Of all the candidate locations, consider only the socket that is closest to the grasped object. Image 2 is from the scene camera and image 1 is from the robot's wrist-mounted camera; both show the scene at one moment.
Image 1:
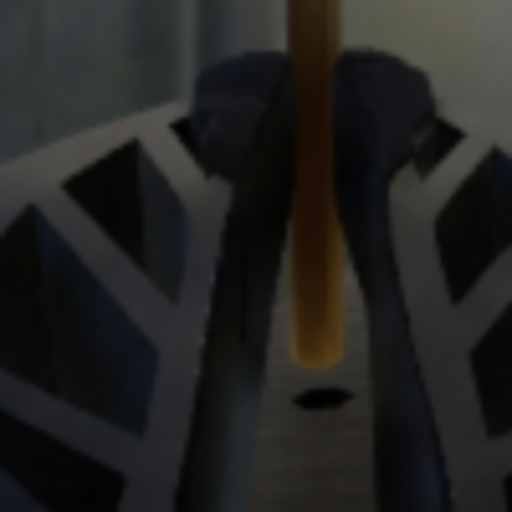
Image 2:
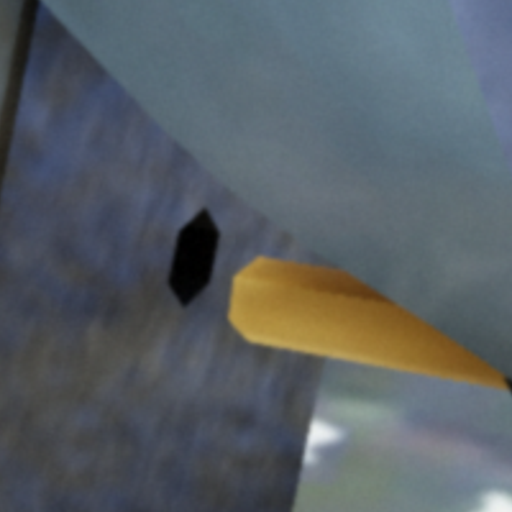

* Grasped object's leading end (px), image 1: x=316, y=357
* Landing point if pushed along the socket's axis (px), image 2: x=199, y=284
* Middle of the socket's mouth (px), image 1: x=322, y=398
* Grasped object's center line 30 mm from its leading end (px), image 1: x=314, y=58
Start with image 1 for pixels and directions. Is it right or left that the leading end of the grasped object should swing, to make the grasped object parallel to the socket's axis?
Right
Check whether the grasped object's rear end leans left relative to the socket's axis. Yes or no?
No
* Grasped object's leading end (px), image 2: x=253, y=298
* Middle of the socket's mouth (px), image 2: x=194, y=257
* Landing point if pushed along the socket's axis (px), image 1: x=320, y=390
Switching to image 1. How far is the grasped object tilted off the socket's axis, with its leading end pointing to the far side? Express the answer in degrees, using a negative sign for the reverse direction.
10.6
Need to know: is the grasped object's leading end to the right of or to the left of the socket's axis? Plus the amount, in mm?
Left, 0.1 mm
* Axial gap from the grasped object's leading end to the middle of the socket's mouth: 3.5 mm
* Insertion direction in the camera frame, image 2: [-0.85, -0.23, 0.48]
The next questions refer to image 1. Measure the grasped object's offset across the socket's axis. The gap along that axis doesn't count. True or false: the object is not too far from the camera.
False
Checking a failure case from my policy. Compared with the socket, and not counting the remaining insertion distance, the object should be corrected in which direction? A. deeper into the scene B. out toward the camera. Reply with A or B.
B
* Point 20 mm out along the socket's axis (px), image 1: x=298, y=195
